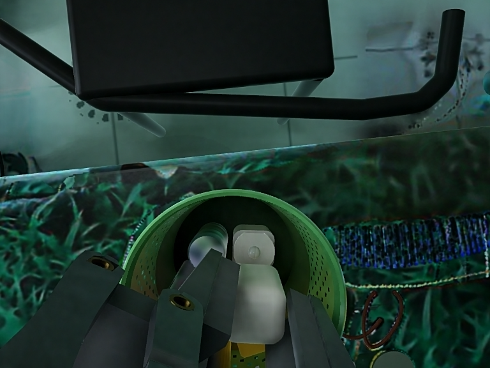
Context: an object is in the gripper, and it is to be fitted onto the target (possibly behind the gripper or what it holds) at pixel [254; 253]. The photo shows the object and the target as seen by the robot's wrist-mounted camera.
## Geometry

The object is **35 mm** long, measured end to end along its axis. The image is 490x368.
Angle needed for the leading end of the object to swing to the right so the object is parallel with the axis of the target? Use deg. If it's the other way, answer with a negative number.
-1

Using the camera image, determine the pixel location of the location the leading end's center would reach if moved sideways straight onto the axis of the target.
(257, 265)

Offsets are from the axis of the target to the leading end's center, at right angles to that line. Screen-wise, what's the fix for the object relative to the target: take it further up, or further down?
Take it further up on the screen.

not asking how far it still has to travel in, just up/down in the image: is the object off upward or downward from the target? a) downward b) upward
a

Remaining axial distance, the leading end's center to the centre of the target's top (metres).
Hard to tell when looking along the axis: probably 0.021 to 0.043 m. A look from the side would help.

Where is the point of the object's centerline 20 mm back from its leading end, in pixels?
(253, 303)

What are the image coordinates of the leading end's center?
(252, 288)

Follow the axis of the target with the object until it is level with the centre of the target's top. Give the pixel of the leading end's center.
(249, 272)

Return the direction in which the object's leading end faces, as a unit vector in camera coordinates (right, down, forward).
[0.00, -0.04, 1.00]
